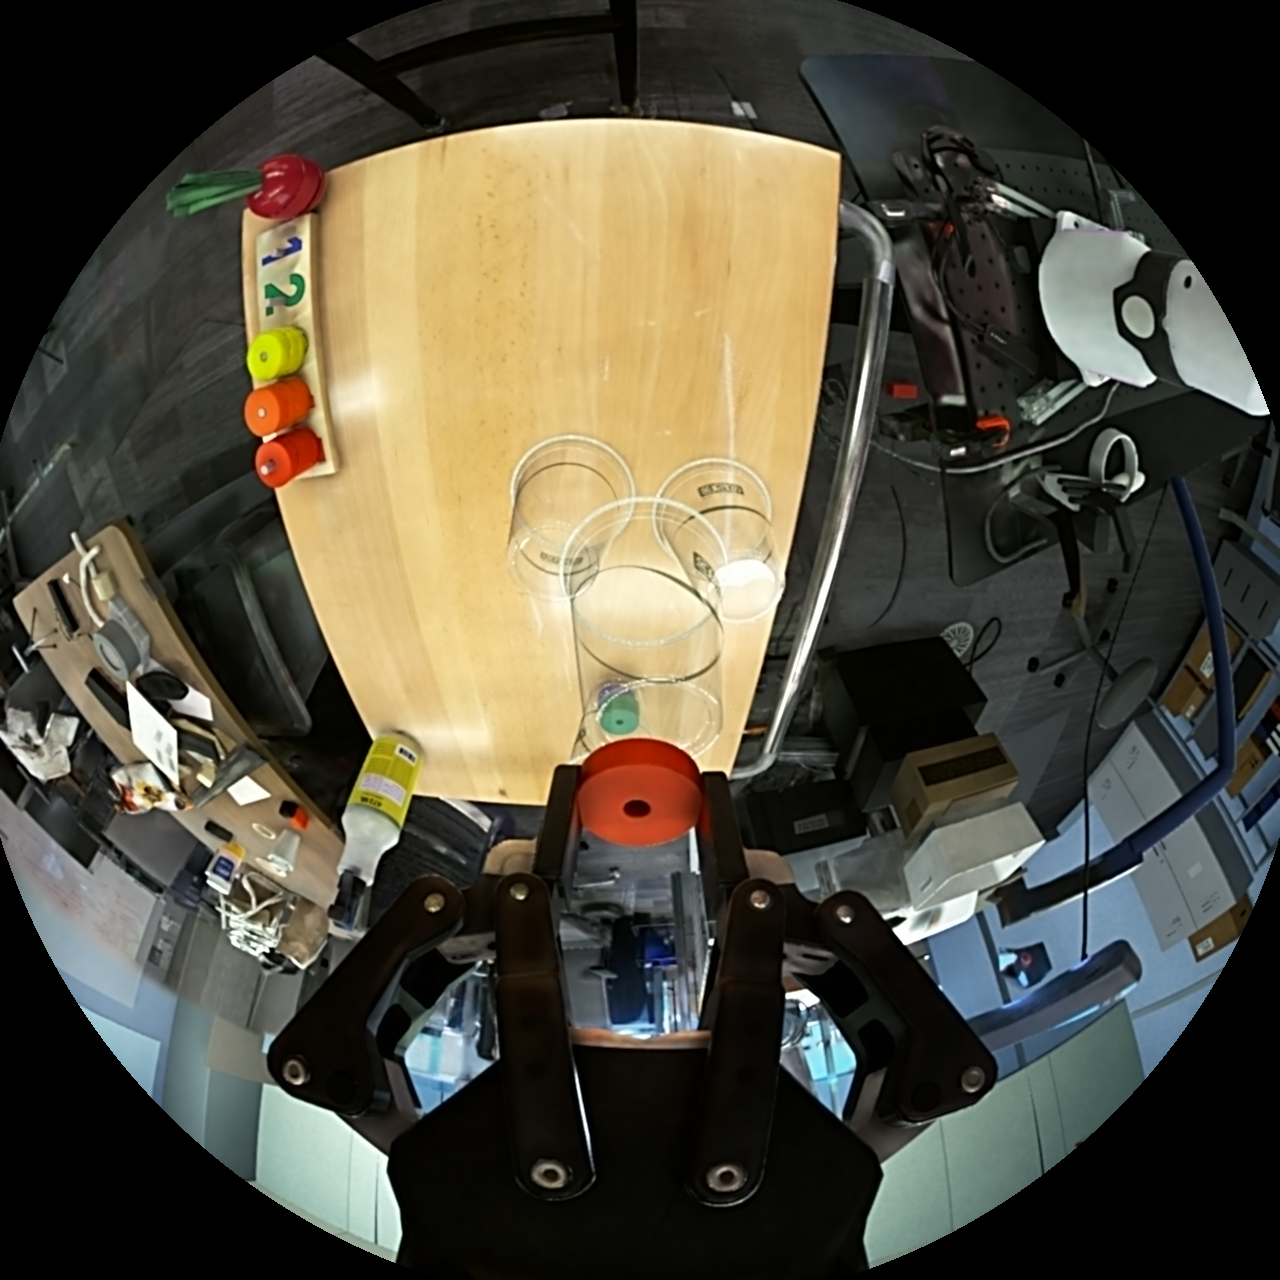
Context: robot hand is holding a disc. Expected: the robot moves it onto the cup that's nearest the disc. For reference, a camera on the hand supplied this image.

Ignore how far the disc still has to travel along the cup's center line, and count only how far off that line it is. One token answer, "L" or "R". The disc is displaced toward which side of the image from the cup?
L
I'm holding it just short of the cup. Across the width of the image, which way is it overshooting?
To the left.
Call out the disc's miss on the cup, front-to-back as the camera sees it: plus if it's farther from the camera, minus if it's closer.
-12.1 mm
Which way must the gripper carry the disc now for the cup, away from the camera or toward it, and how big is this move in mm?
Away from the camera, 12.1 mm.
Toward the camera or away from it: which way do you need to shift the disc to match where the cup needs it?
Away
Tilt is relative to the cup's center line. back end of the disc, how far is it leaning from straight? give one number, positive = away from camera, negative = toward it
-9°
